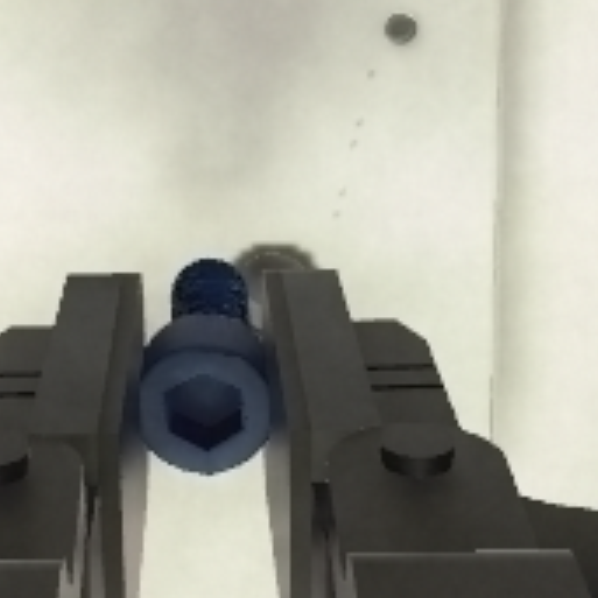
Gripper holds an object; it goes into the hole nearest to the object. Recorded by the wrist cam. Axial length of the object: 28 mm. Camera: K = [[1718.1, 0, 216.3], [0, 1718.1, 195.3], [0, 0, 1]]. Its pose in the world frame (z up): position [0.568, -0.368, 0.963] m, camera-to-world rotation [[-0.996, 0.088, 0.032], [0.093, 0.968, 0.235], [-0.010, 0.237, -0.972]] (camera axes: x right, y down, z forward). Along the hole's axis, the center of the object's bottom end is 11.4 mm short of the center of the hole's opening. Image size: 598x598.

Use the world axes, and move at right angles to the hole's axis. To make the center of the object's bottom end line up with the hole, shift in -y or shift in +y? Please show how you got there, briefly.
Move right ≈ 7.0 mm, along [-1.00, 0.07, 0.00]
Move away from the camera ≈ 4.0 mm, along [0.07, 1.00, 0.00]
y: 7.0 × 0.07 + 4.0 × 1.0 = 4.5 mm
Answer: +y

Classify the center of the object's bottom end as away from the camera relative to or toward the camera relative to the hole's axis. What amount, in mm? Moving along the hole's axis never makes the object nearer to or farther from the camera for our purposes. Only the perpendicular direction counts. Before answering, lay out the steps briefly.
Leading end at [209, 292], hole at [275, 295]
Gap along the axis ≈ 11.4 mm
Pushed straight in, it lands at [211, 261]
Its miss has a component of 34.5 px toward the camera
Scale that way ≈ 8.74 px/mm
Offset = 34.5 / 8.74 = 3.9 mm
Answer: toward, 3.9 mm

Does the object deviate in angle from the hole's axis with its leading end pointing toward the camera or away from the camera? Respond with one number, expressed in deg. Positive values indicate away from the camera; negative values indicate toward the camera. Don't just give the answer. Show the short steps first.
If it were straight, the object would be seen about 17° from end-on
It's seen about 22° from end-on
Its tail end leans 22 - 17 = 5° away from the camera, so its leading end points toward the camera
Answer: -5

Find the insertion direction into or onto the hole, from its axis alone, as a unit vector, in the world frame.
[0.00, 0.00, -1.00]

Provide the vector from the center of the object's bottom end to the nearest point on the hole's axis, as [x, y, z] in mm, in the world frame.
[-6.7, 4.5, 0.0]

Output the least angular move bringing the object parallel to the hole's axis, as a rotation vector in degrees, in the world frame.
[5, 0, 0]
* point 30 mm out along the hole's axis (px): [283, 389]
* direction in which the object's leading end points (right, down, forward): [0.01, -0.32, 0.95]
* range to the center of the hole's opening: 19.0 cm
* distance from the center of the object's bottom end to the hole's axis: 8.1 mm
